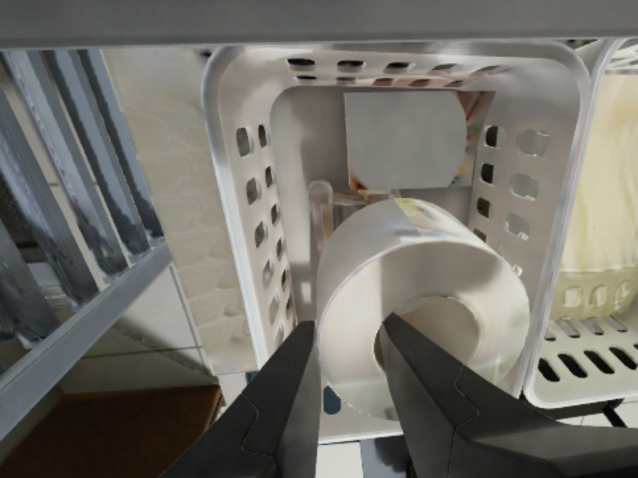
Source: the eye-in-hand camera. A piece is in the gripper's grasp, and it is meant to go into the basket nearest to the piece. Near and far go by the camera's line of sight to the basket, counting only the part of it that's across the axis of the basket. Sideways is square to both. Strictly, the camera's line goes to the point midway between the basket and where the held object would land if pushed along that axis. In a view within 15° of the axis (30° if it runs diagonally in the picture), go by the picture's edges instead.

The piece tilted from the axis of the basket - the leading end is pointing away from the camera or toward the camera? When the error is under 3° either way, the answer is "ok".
ok
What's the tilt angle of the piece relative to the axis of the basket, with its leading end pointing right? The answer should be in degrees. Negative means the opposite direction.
0
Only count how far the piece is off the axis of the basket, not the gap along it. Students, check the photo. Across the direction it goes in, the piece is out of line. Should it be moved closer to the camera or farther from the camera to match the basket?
Farther
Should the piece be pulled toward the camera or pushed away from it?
pushed
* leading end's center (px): (398, 280)
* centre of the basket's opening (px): (406, 292)
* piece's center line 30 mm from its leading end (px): (417, 322)
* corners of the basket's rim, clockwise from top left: (202, 43), (596, 58), (508, 417), (281, 443)
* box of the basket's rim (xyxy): [202, 43, 596, 443]
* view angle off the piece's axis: 27°
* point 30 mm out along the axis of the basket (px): (424, 332)
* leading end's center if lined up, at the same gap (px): (407, 296)
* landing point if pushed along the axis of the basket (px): (397, 276)
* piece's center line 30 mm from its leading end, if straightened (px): (416, 321)
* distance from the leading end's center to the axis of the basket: 8 mm
